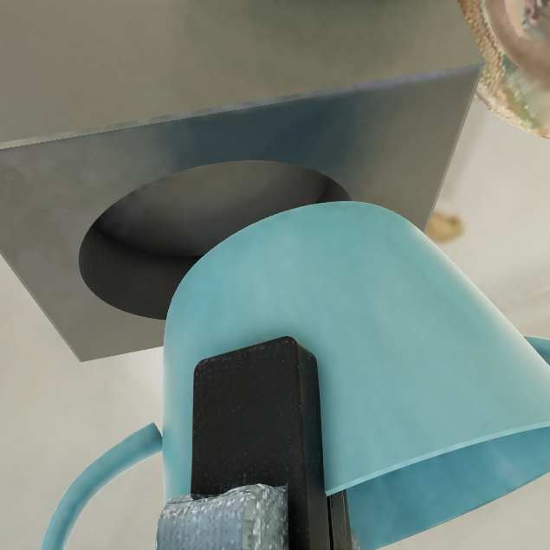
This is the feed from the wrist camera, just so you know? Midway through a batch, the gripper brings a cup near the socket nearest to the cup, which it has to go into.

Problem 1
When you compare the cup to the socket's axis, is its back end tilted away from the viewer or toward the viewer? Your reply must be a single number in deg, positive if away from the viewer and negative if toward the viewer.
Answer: -1
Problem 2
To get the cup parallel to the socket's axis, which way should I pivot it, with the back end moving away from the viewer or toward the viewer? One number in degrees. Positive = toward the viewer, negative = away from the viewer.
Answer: -1
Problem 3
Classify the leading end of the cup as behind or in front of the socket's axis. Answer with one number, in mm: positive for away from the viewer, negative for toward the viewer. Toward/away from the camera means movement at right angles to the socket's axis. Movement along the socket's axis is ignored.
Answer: -13.2
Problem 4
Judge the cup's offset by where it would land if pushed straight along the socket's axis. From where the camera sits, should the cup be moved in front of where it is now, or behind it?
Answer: behind
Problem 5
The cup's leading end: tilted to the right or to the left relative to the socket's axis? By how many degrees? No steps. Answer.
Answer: 7° left
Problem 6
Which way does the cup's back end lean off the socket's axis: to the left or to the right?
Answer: right
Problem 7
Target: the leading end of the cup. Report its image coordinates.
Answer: (290, 280)
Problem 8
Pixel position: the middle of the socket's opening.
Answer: (222, 254)
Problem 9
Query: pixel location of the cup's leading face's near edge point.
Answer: (279, 207)
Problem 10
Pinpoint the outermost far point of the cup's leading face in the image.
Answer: (297, 332)
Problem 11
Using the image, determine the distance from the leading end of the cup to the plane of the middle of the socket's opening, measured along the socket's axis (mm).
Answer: 20.7
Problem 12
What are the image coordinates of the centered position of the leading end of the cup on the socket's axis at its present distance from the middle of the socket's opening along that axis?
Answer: (235, 315)
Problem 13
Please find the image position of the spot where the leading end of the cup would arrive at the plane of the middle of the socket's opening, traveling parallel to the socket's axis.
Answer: (274, 216)
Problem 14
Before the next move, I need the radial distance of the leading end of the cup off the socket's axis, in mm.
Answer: 21.3
